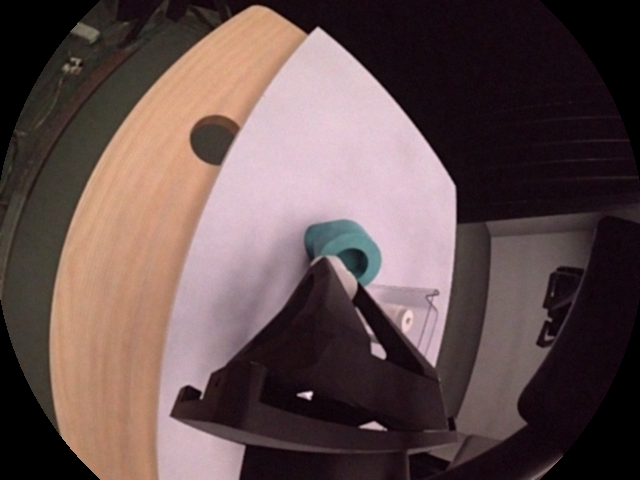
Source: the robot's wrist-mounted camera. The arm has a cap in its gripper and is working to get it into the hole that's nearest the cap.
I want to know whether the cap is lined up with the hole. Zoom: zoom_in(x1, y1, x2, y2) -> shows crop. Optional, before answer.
zoom_in(230, 220, 380, 370)
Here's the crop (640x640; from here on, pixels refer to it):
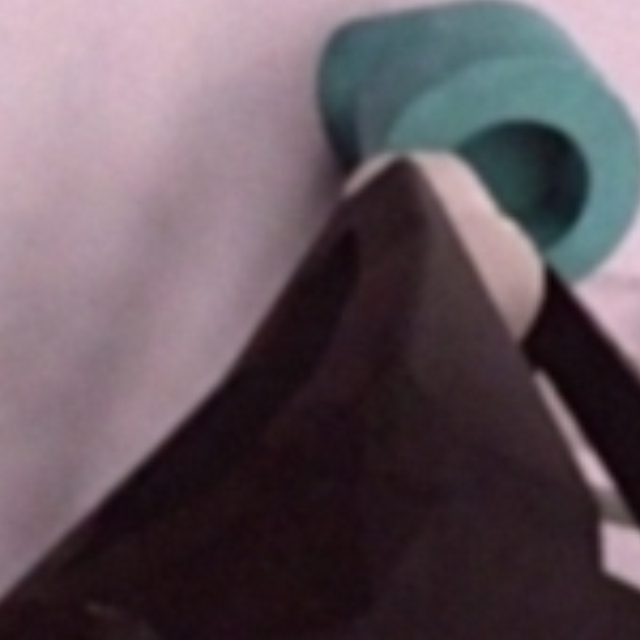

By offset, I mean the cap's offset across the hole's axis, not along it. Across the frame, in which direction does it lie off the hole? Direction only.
left

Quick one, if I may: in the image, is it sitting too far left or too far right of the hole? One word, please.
left

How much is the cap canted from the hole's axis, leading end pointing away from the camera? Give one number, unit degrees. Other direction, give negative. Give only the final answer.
3

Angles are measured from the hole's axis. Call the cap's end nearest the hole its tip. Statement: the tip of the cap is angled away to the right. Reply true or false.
false

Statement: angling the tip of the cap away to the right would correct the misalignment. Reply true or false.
true

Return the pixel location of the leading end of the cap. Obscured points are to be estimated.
(411, 217)

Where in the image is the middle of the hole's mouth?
(513, 193)

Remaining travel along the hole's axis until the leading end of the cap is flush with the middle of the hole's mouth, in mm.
4 mm

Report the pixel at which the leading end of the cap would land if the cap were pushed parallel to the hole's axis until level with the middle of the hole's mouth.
(409, 206)
